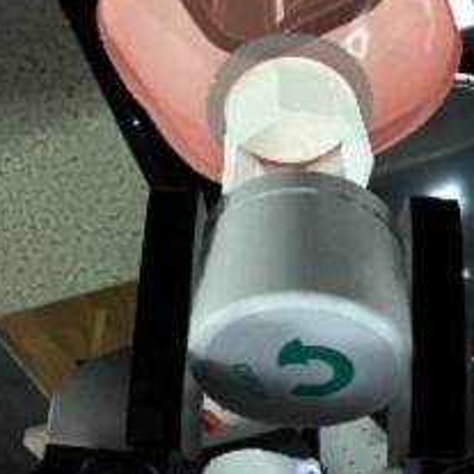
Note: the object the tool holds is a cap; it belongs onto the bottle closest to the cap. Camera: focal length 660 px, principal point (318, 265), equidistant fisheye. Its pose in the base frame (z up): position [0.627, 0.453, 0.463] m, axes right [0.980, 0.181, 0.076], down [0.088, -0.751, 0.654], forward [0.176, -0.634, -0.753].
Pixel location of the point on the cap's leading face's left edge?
(202, 255)
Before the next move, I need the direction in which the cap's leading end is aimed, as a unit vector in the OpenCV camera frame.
[0.00, -0.71, 0.71]
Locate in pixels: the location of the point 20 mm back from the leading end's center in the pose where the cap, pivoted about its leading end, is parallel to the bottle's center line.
(311, 347)
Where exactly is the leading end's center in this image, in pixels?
(302, 251)
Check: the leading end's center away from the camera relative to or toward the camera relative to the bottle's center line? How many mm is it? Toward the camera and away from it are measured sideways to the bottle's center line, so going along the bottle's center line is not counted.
Away, 4.0 mm
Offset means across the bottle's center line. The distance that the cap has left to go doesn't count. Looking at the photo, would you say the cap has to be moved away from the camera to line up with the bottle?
No
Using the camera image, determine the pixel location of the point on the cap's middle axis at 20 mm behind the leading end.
(300, 354)
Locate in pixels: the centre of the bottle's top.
(298, 176)
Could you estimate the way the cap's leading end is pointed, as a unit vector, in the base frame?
[0.06, 0.08, -0.99]
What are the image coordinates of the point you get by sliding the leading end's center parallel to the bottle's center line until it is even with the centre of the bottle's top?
(297, 196)
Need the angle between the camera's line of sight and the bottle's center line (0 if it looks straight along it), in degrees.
33°
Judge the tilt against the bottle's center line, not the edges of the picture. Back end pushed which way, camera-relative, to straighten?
Toward the camera.
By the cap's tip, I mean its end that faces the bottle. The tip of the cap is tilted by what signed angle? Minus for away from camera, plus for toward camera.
+4°
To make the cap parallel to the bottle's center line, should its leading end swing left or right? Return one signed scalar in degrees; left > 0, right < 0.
5
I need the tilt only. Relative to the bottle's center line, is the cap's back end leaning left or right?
Left
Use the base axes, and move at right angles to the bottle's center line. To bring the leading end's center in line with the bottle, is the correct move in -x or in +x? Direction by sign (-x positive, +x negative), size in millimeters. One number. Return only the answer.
0.5
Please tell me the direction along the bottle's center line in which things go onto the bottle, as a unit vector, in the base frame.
[0.00, 0.00, -1.00]
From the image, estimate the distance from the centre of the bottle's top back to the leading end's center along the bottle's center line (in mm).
14.9 mm
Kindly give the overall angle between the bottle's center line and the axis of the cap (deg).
6°
